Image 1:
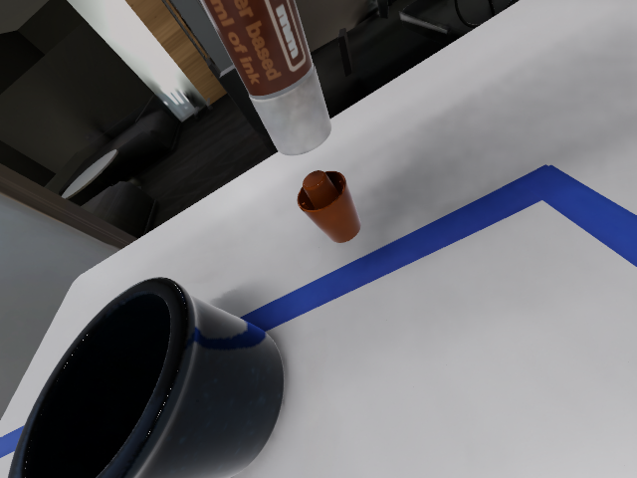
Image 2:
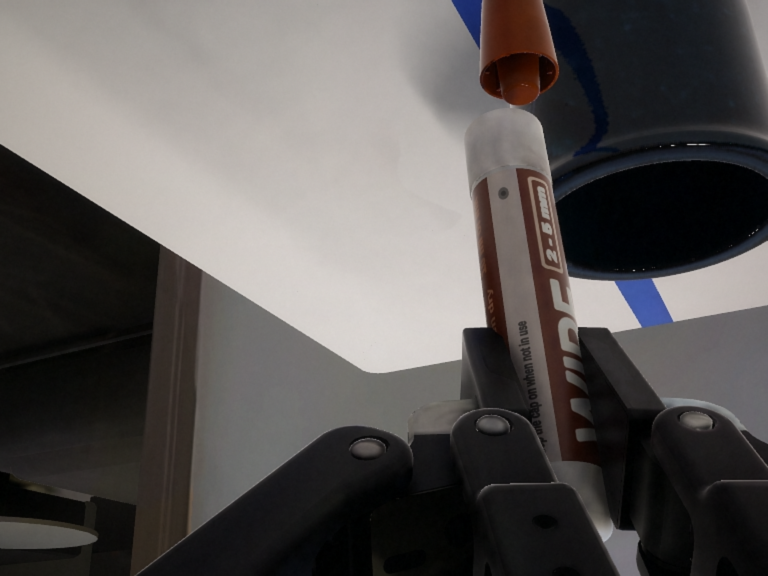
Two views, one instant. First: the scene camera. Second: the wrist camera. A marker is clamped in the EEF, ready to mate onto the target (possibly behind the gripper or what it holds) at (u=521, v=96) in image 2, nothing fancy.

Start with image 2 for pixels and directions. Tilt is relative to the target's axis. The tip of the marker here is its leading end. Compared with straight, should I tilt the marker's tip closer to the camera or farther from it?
Closer to the camera.
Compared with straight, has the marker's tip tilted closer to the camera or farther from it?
Farther from the camera.
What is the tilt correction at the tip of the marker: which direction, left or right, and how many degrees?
Right, 2.7°
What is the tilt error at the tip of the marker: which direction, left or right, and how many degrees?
Left, 2.7°
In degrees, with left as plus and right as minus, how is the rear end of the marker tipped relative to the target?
-2.7°
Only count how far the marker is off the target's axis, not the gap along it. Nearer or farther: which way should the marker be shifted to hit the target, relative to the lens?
Farther
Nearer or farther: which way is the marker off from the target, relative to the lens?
Nearer
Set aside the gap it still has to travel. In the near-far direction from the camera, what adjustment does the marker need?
Move it farther from the camera.
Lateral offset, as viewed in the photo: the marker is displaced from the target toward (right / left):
Left
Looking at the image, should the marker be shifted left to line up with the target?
No
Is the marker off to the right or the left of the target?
It's off to the left.
